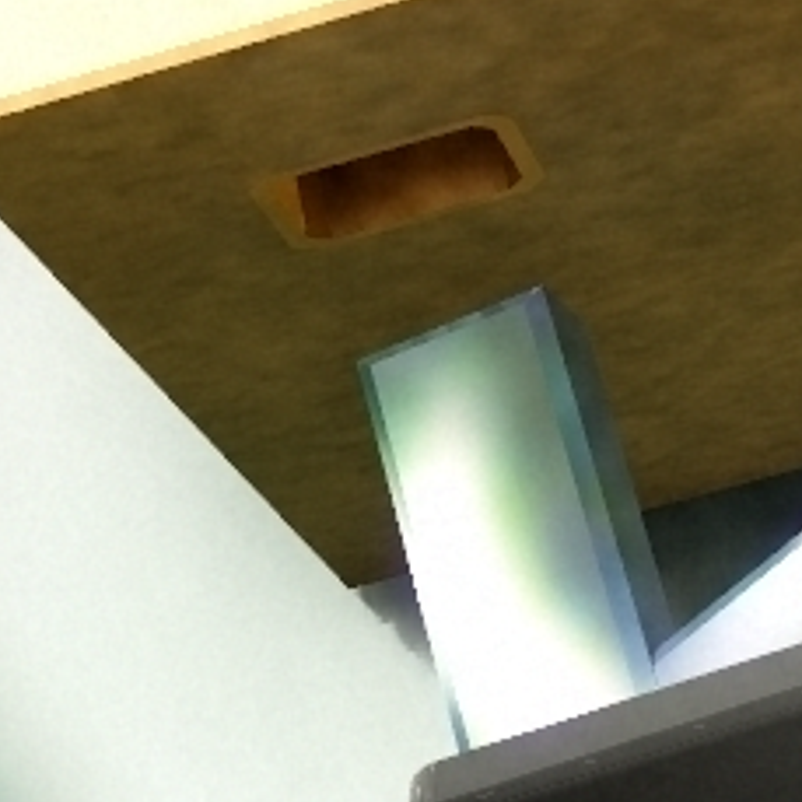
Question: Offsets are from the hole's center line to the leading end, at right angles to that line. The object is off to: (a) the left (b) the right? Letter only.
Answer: b
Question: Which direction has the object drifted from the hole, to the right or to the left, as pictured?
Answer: It has drifted to the right.
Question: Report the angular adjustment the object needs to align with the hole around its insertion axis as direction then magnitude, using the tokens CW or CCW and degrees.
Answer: CW 9
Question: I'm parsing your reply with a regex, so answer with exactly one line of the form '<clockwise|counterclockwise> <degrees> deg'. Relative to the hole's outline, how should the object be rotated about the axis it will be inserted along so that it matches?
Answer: clockwise 9 deg
